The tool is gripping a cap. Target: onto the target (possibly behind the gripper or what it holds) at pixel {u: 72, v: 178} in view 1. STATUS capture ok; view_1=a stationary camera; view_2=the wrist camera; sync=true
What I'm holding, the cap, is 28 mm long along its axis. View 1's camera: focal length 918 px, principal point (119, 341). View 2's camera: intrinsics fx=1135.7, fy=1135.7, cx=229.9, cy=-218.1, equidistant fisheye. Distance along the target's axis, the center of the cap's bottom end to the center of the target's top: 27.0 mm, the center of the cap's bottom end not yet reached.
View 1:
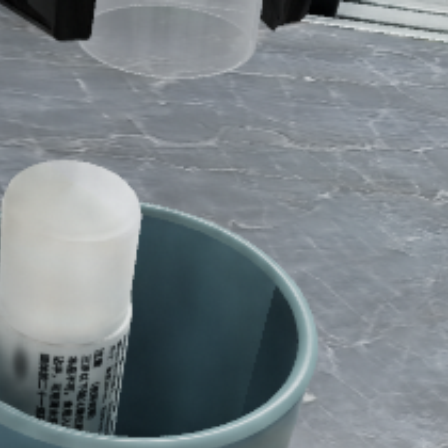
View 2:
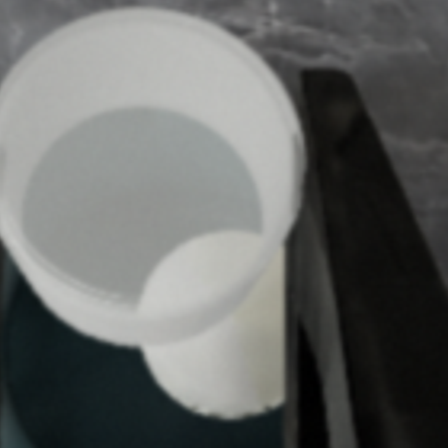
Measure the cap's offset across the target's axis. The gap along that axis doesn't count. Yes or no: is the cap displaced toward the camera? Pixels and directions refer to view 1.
Yes

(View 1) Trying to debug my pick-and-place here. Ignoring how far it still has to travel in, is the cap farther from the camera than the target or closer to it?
Closer

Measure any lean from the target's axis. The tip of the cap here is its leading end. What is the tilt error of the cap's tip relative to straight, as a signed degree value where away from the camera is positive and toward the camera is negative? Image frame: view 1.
+2°

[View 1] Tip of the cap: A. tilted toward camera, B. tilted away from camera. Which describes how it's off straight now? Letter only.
B

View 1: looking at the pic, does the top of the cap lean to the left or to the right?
left

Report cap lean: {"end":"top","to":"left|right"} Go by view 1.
{"end":"top","to":"left"}

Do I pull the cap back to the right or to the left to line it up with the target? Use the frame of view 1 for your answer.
left

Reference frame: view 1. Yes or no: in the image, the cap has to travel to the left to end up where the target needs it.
Yes
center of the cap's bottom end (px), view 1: (165, 38)
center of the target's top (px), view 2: (231, 329)
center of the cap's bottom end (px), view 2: (142, 220)
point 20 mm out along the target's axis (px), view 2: (232, 313)
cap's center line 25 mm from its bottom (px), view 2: (142, 162)
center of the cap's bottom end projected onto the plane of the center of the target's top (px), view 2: (156, 259)
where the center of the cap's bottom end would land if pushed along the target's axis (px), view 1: (141, 201)

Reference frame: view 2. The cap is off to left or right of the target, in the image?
Left
